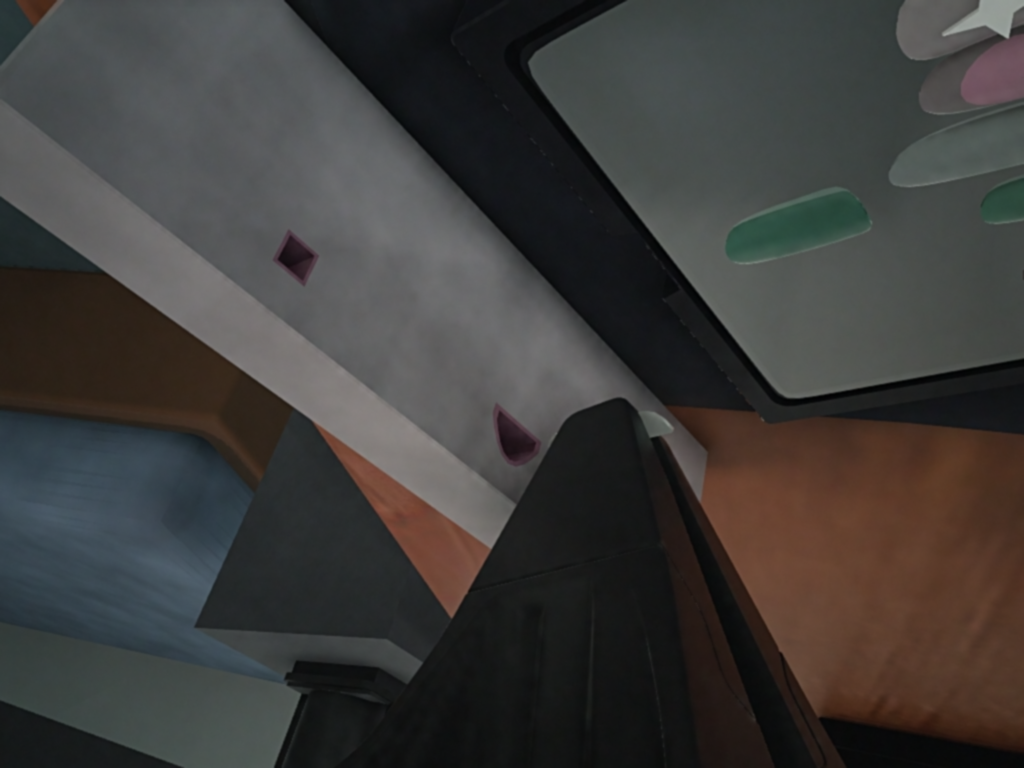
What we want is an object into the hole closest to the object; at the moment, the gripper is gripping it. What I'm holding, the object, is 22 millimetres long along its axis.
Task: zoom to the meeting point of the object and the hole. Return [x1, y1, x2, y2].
[400, 310, 700, 610]
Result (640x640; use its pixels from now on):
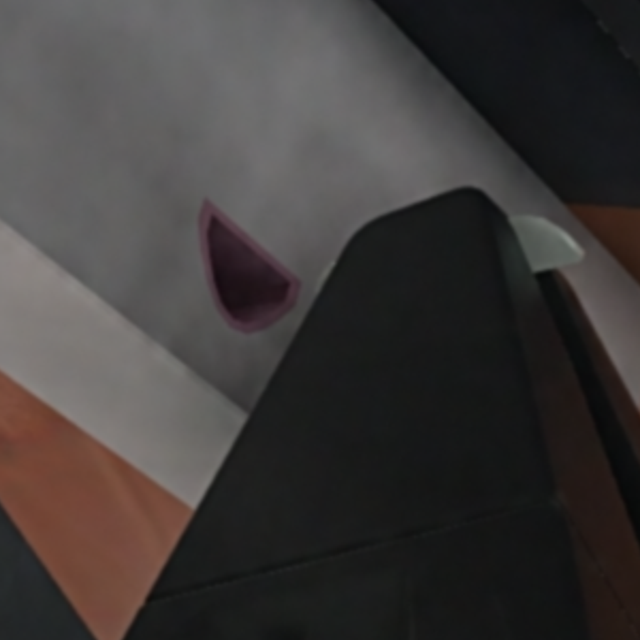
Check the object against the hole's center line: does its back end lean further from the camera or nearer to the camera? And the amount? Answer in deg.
0 deg
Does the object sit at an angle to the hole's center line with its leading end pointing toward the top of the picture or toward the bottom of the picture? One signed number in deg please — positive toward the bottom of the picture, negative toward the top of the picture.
1
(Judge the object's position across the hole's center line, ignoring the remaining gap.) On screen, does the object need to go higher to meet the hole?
Yes
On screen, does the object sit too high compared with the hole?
No
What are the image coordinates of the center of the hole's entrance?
(242, 283)
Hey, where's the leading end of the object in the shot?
(321, 292)
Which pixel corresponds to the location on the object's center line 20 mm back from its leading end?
(551, 249)
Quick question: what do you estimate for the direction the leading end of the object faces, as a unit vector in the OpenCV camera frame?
[-0.76, 0.19, 0.62]
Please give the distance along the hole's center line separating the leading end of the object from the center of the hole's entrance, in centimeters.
0.74 cm
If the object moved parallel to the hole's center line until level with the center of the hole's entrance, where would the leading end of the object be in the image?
(246, 305)
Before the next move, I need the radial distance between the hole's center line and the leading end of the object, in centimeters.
0.18 cm
